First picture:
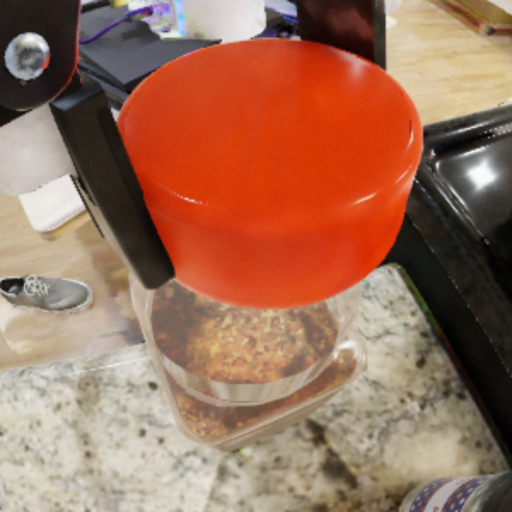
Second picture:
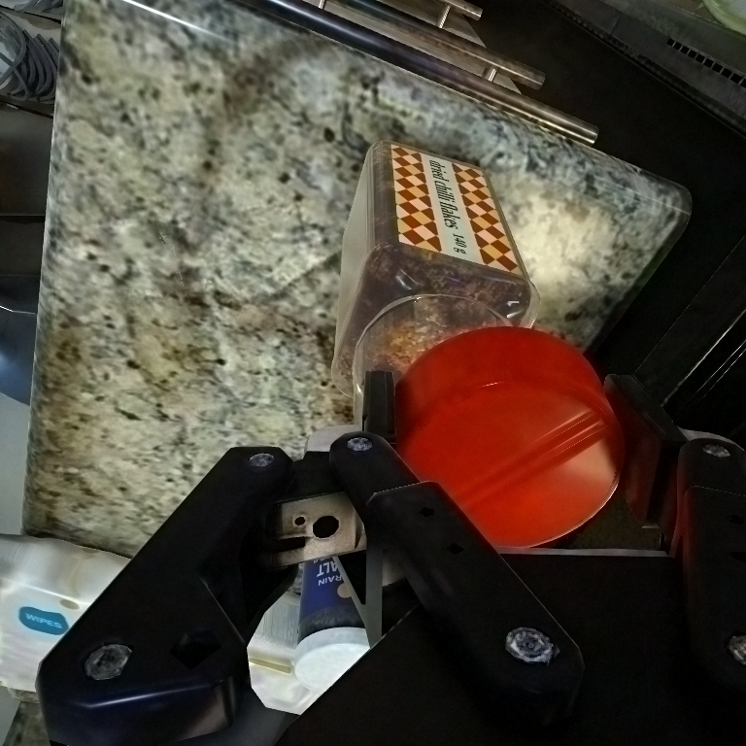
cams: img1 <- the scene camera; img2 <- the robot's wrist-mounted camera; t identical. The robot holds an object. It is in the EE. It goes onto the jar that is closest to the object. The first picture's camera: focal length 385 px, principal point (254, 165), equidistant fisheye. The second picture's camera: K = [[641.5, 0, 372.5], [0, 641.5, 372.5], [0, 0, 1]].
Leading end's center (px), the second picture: (493, 419)
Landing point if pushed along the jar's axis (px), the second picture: (487, 392)
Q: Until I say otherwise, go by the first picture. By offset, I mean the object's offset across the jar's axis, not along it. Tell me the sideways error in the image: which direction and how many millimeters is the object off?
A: Right, 3.8 mm
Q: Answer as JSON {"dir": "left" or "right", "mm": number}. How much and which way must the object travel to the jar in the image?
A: {"dir": "left", "mm": 3.8}
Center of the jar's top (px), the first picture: (245, 267)
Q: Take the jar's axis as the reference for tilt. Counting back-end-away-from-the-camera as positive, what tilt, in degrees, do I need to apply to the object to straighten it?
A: -3 degrees
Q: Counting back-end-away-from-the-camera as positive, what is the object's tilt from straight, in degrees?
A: 3 degrees
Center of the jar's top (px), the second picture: (441, 411)
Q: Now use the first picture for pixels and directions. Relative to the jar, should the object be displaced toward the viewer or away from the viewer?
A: Toward the viewer
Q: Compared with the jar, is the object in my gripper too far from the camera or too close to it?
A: It's too far from the camera.
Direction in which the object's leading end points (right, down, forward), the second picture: [0.01, -0.54, 0.84]
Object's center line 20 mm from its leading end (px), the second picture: (506, 470)
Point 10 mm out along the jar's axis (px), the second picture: (445, 435)
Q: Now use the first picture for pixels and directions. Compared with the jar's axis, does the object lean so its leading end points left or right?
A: Right
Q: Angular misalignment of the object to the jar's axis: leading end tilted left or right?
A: Right
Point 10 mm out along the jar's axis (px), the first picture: (246, 242)
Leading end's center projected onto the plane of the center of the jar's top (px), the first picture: (266, 218)
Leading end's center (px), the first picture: (269, 186)
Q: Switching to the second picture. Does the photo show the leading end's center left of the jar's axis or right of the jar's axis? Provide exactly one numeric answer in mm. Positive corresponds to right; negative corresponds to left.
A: 13.5
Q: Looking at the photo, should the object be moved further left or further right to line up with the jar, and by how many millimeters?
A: Further left, 13.5 mm
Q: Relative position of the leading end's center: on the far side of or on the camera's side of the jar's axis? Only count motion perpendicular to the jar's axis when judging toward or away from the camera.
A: Camera's side
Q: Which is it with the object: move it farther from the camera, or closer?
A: Move it farther from the camera, 3.9 mm.
